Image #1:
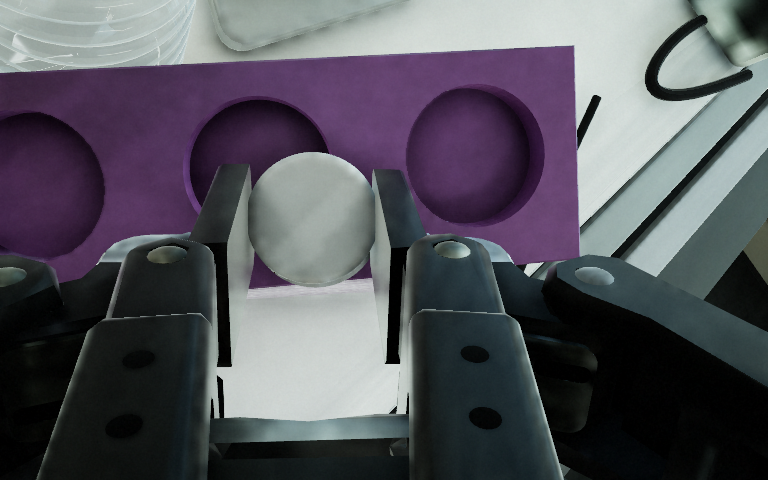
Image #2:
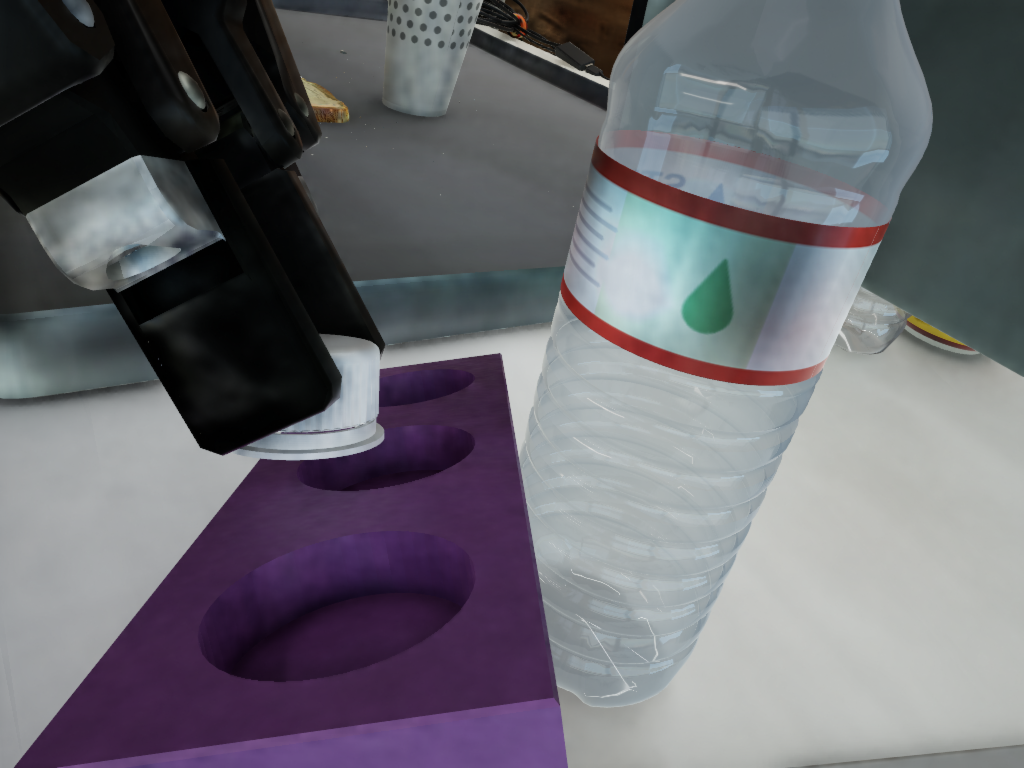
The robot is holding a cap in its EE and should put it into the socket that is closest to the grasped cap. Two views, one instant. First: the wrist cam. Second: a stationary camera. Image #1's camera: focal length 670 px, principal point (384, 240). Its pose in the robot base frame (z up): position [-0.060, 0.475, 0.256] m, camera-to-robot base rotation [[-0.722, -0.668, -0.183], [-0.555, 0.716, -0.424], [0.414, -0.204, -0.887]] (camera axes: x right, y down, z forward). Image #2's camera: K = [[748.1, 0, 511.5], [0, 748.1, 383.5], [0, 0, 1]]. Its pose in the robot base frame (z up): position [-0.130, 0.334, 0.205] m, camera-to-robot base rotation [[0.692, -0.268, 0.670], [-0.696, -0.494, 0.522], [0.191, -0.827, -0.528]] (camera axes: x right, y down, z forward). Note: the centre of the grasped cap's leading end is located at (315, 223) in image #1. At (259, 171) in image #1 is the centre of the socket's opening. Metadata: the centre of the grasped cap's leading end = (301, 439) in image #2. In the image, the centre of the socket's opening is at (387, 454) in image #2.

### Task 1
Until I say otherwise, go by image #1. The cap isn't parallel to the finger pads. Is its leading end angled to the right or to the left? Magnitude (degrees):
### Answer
right, 2°
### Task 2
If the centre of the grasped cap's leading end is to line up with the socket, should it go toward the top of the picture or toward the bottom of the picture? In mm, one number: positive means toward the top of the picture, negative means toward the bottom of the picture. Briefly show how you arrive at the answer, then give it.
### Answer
Leading end at (315, 223), socket at (259, 171)
Gap along the axis ≈ 8.5 mm
Pushed straight in, it lands at (314, 219)
Its miss has a component of 48.9 px toward the bottom of the picture
Scale that way ≈ 4.47 px/mm
Offset = 48.9 / 4.47 = 10.9 mm
Answer: 10.9
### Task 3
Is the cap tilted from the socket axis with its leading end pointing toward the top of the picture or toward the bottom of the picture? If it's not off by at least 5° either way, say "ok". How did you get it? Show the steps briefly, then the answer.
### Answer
Leading end at (315, 223)
10 mm back along its center line: (314, 219)
If it were straight, that would be at (317, 228)
The difference has a component of 8.7 px toward the top of the picture
At about 5.01 px/mm, that's 8.7 / 5.01 = 1.7 mm
Its tail end leans asin(1.7 / 10) = 10° that way, so its leading end points toward the bottom of the picture
Answer: down
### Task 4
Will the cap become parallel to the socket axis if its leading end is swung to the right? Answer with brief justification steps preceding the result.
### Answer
Leading end at (315, 223)
10 mm back along its center line: (314, 219)
If it were straight, that would be at (317, 228)
The difference has a component of 3.6 px to the left
At about 5.05 px/mm, that's 3.6 / 5.05 = 0.7 mm
Its tail end leans asin(0.7 / 10) = 4° that way, so its leading end points to the right
Answer: no
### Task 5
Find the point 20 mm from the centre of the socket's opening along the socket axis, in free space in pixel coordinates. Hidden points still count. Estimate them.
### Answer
(254, 173)
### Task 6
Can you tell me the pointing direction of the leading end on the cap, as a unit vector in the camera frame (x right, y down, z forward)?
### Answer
[-0.06, 0.05, 1.00]
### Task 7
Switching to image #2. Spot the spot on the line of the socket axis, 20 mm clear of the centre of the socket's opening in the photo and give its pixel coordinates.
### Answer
(368, 349)
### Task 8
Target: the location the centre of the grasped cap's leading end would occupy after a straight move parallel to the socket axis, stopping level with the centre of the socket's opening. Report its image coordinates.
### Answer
(311, 486)
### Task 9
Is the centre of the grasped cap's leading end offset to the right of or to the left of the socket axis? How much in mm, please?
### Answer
left, 13.9 mm
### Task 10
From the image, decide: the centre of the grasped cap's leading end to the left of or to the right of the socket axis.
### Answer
left
